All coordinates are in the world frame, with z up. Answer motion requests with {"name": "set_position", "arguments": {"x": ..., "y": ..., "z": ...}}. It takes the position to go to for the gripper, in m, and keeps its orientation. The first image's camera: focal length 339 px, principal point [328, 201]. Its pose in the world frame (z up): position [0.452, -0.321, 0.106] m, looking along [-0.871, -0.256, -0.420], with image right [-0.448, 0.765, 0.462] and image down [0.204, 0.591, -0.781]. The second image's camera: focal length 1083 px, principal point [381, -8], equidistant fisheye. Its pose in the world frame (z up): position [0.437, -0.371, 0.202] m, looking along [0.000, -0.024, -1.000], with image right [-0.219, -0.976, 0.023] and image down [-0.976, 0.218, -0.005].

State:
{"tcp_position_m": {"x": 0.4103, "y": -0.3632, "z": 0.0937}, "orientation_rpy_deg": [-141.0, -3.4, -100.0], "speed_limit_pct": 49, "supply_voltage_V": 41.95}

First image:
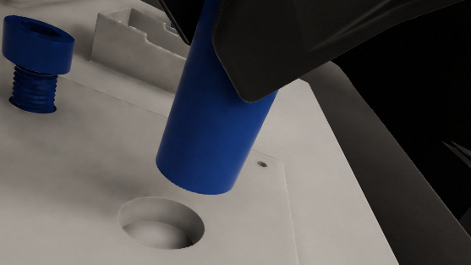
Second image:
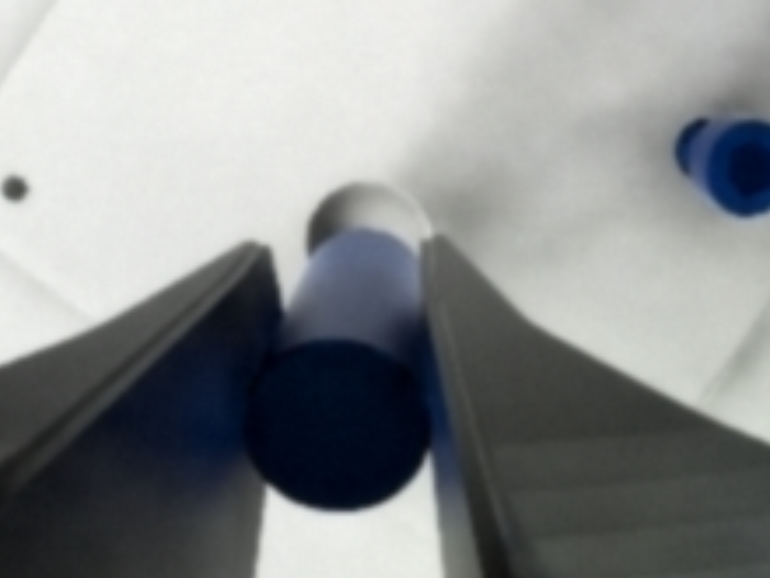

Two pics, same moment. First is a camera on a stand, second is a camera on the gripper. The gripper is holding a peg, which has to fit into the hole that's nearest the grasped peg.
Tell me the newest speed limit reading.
49%

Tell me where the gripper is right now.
{"x": 0.4103, "y": -0.3632, "z": 0.0937}
